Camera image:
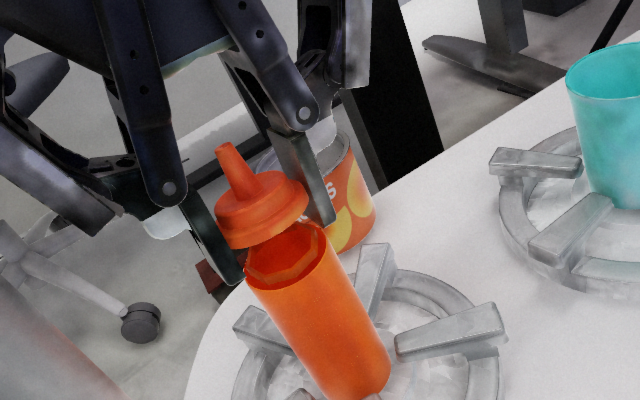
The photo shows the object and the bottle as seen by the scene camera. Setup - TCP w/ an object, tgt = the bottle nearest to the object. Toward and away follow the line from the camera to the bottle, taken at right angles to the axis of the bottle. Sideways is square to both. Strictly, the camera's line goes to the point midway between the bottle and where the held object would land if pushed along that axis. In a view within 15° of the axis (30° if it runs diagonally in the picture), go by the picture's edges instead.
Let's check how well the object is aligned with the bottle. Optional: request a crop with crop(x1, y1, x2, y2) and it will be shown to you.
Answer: crop(160, 100, 400, 340)
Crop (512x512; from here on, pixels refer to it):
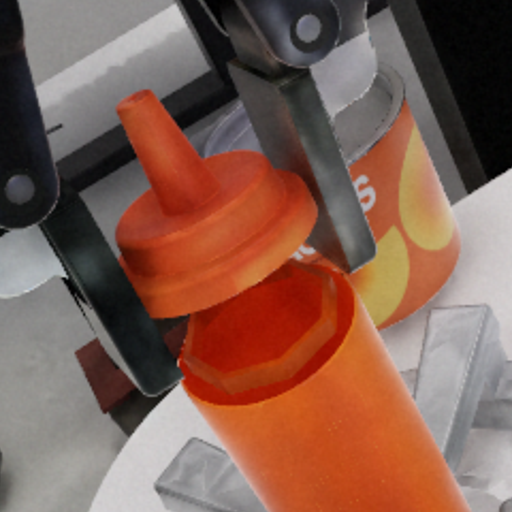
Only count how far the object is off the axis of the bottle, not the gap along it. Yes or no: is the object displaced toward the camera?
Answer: Yes
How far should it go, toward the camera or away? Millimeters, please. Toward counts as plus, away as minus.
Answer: -3.3 mm
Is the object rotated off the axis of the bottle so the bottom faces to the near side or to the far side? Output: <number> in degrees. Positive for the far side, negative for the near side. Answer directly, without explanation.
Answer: -11.2
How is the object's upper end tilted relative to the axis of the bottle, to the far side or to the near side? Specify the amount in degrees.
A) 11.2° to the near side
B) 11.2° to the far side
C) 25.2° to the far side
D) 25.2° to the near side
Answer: B
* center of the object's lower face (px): [222, 254]
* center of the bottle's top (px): [256, 315]
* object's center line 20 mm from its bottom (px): [167, 151]
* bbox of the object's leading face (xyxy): [126, 196, 318, 319]
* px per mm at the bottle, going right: 5.7
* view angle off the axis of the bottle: 53.3°
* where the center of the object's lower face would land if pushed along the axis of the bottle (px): [263, 325]
